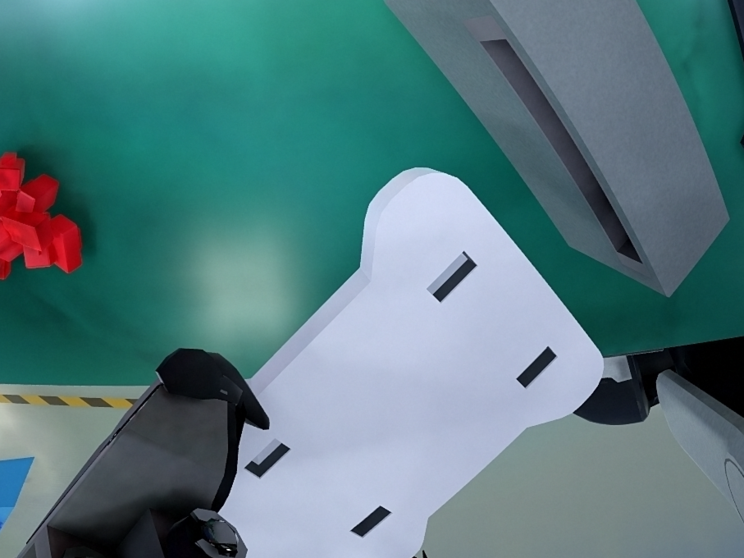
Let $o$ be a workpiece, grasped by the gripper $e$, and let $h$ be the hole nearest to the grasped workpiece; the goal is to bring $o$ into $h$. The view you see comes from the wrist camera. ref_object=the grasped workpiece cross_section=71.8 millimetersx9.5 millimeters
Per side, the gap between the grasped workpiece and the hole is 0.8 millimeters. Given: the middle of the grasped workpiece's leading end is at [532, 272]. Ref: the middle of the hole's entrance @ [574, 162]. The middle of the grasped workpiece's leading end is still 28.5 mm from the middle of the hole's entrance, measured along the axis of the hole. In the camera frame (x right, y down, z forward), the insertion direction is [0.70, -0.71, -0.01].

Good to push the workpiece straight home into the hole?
No. Turn the workpiece 5.4 degrees clockwise, as seen from its rear end. Move the workpiece 10 mm left and 7 mm away from the camera. Then slide it straight in.
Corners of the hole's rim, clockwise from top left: [479, 41], [505, 39], [643, 264], [616, 251]
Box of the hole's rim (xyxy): [479, 39, 643, 264]
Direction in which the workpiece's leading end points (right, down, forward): [0.70, -0.71, -0.03]
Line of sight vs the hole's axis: 67.6 degrees
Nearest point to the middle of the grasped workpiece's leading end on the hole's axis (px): [496, 244]
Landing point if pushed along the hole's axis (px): [613, 183]
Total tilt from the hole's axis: 0.9 degrees
